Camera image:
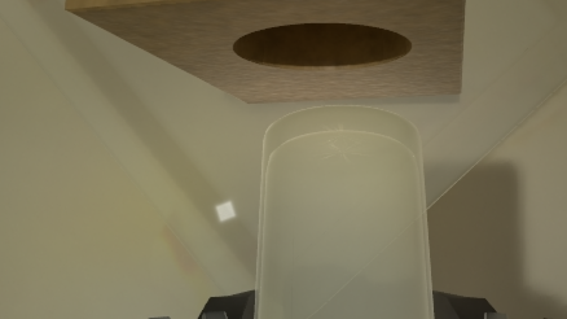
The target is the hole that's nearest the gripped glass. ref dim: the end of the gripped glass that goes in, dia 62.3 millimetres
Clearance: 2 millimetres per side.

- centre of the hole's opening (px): [322, 50]
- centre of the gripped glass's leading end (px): [341, 133]
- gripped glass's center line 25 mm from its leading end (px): [342, 194]
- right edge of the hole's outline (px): [411, 49]
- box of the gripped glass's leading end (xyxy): [267, 102, 416, 157]
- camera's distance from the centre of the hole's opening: 22.5 cm
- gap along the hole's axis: 2.82 cm
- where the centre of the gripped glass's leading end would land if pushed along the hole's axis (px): [340, 64]
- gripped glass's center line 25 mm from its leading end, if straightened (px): [342, 196]
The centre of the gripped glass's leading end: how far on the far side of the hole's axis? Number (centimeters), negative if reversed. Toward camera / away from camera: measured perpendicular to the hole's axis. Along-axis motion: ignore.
2.27
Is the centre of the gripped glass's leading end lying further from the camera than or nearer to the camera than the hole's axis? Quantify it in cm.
2.27 cm further
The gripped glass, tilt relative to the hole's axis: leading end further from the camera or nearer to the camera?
further
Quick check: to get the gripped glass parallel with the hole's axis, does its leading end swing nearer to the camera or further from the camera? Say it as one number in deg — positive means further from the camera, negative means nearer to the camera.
-14
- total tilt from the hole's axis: 14°
